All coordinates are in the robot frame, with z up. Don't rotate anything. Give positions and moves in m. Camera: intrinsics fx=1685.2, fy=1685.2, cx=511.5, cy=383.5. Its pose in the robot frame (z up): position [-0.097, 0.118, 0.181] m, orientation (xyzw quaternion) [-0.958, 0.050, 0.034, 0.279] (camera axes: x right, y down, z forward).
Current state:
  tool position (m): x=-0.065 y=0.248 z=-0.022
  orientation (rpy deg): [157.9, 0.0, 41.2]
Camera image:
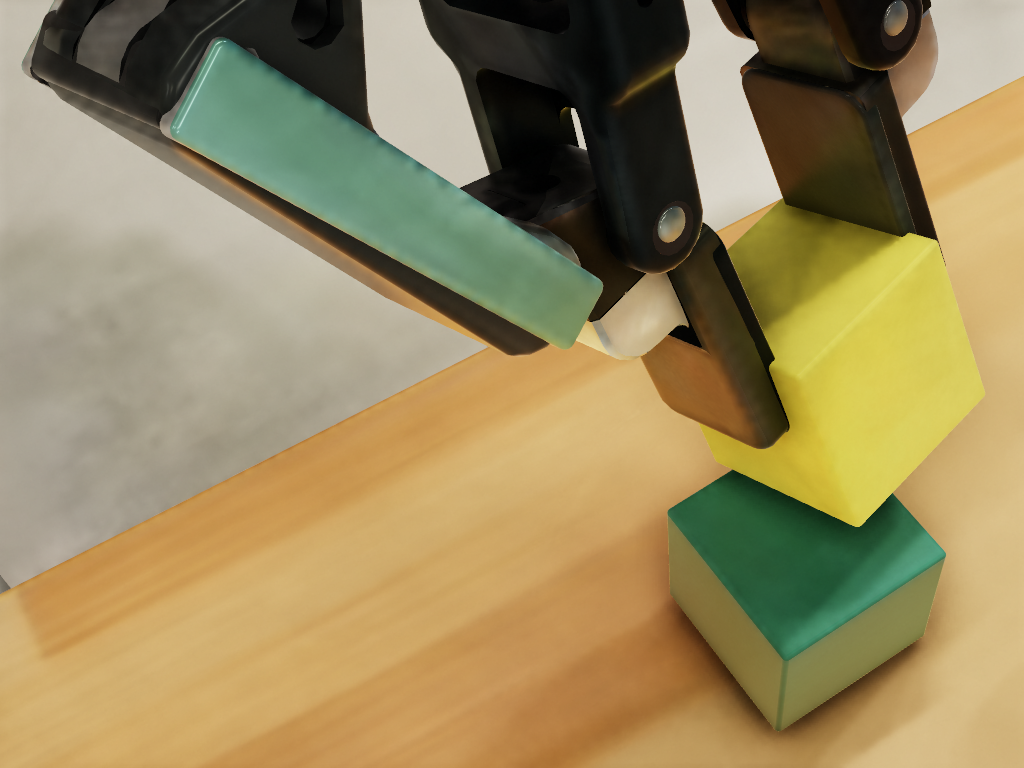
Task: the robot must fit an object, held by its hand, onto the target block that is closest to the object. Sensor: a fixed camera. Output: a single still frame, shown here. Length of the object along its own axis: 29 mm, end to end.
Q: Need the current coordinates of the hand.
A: x=-0.065 y=0.248 z=-0.022
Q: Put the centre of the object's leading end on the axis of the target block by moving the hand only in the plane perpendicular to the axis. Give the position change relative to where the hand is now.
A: x=-0.008 y=-0.012 z=0.000
